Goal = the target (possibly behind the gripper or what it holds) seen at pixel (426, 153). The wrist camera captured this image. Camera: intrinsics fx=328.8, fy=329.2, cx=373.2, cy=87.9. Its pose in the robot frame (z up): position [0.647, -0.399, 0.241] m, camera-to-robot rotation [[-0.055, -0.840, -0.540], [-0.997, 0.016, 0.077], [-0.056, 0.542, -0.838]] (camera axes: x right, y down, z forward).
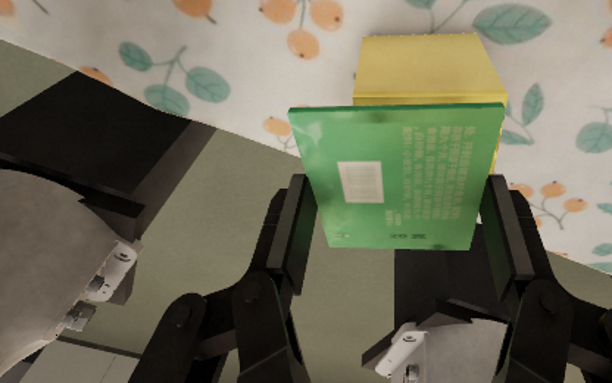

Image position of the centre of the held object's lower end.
(395, 188)

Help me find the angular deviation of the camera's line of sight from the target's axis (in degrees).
44°

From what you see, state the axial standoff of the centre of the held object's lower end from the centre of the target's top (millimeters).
33 mm

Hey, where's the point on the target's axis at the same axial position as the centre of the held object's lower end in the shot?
(432, 208)

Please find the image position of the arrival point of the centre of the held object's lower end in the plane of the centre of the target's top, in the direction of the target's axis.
(395, 135)

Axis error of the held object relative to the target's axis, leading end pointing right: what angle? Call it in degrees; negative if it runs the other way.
+1

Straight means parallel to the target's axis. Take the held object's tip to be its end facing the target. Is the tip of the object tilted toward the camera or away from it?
toward

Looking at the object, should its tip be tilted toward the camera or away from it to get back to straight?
away

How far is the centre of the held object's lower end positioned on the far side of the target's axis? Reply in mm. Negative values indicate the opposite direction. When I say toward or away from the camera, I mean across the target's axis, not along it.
-13

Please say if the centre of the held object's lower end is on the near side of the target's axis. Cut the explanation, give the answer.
yes

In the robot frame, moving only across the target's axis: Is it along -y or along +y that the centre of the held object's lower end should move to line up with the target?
-y

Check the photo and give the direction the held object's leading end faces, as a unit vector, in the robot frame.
[0.12, 0.00, -0.99]

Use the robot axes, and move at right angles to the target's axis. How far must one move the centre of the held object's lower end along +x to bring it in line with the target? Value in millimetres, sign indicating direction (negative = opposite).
-12

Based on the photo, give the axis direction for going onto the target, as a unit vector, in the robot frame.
[0.00, 0.00, -1.00]
